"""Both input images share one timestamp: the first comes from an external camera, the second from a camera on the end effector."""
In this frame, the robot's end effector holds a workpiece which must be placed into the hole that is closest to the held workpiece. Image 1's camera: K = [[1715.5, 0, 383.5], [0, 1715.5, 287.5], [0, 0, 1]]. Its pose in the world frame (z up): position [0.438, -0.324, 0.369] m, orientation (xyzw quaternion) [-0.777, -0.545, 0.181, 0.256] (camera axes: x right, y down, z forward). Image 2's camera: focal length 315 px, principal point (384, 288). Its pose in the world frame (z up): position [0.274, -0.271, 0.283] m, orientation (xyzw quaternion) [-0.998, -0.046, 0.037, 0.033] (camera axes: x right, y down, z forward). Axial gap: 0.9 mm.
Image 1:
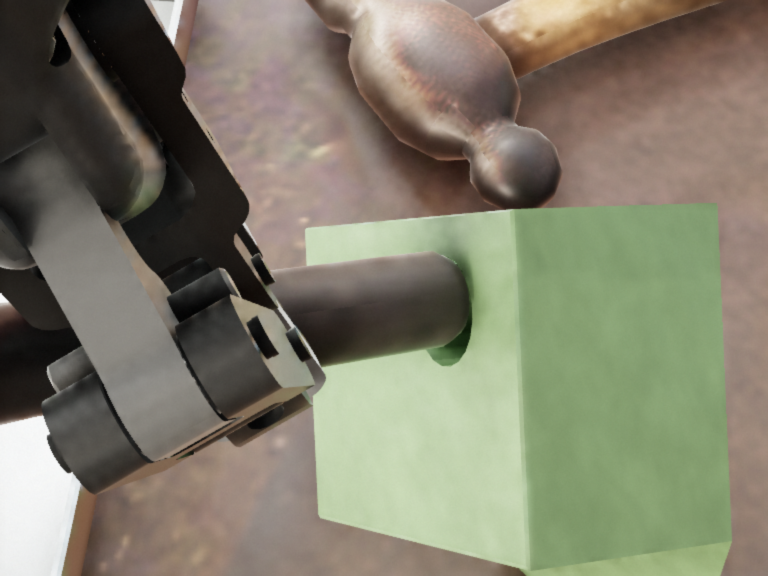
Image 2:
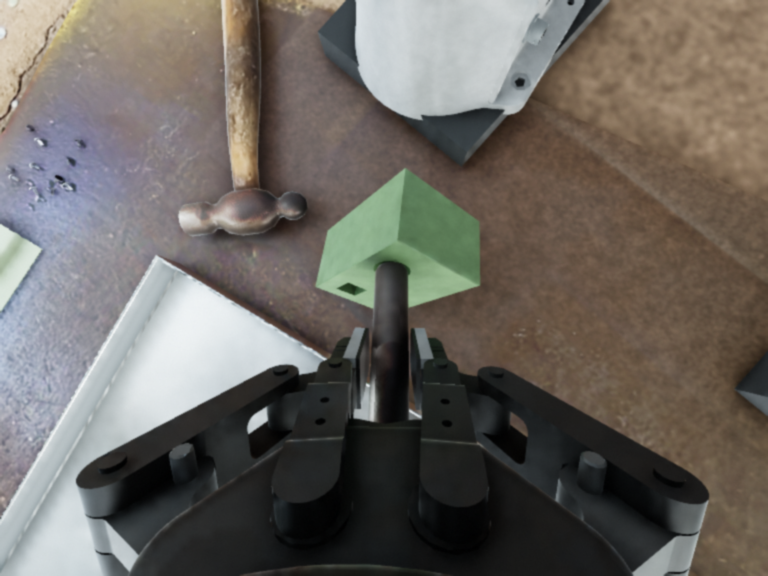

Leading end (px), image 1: (447, 296)
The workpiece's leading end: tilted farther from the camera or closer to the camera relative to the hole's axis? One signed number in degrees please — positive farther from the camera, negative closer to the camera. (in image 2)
-1
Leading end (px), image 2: (391, 268)
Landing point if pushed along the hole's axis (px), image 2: (391, 266)
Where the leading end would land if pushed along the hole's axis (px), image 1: (451, 296)
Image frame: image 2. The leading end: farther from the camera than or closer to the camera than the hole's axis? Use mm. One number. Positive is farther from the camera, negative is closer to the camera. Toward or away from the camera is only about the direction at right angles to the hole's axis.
-4
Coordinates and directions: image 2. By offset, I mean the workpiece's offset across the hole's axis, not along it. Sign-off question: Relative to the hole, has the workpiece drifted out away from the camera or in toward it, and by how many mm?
In toward the camera, 4 mm
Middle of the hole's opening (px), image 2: (392, 270)
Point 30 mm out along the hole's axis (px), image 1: (299, 320)
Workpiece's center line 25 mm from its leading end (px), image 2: (390, 311)
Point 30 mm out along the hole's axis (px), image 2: (386, 321)
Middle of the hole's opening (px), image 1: (443, 311)
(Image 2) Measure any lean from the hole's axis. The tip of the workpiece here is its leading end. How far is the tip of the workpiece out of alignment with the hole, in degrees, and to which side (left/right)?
5 degrees, left
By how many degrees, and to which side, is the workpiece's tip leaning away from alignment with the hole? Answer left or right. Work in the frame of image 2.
5 degrees, left
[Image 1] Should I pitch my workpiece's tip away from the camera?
No.
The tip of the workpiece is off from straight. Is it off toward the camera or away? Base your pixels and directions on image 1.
away
